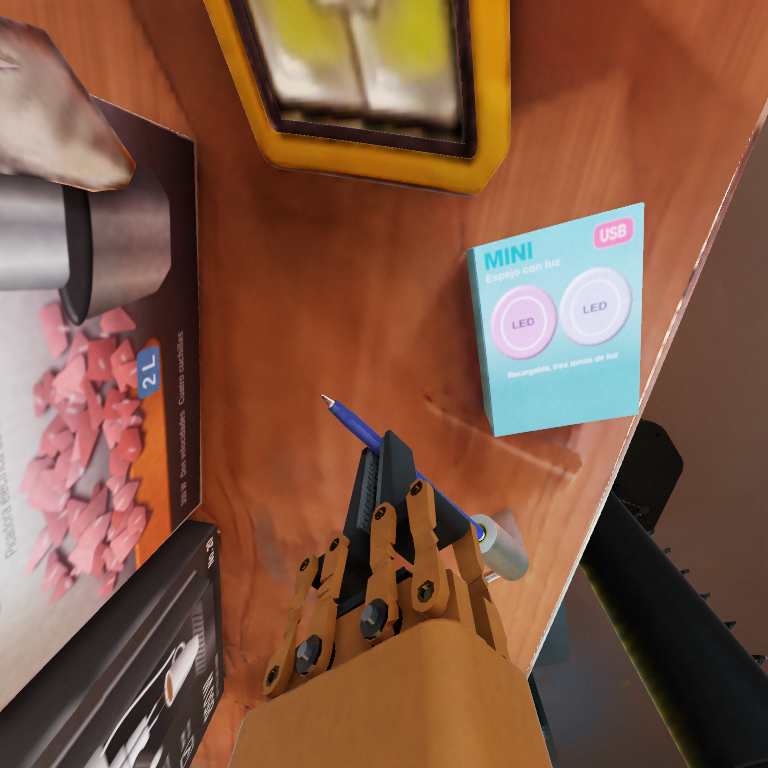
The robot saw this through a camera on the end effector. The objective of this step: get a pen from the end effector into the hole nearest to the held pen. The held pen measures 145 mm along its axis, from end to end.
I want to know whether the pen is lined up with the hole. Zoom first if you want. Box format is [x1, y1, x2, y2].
[430, 490, 530, 590]
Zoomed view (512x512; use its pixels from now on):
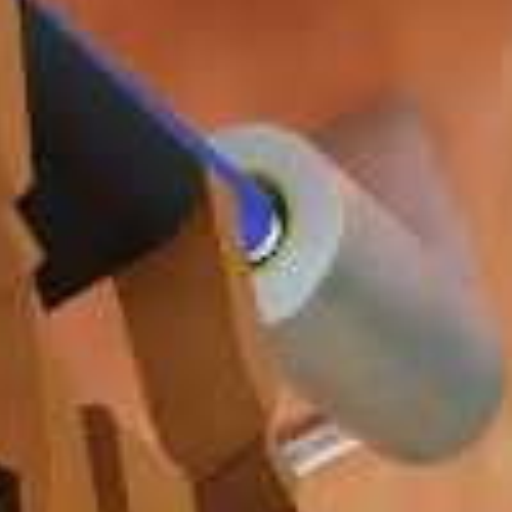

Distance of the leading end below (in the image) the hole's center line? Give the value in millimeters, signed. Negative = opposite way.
0.2

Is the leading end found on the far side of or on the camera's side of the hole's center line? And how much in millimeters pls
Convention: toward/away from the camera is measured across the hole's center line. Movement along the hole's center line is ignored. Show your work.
Leading end at (258, 235), hole at (243, 221)
Gap along the axis ≈ 3.4 mm
Pushed straight in, it lands at (271, 246)
Its miss has a component of 37.4 px towards the camera
Scale that way ≈ 6.79 px/mm
Offset = 37.4 / 6.79 = 5.5 mm
So: camera's side, 5.5 mm
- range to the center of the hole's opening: 27.0 cm
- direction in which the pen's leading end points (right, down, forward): [0.70, 0.67, 0.26]
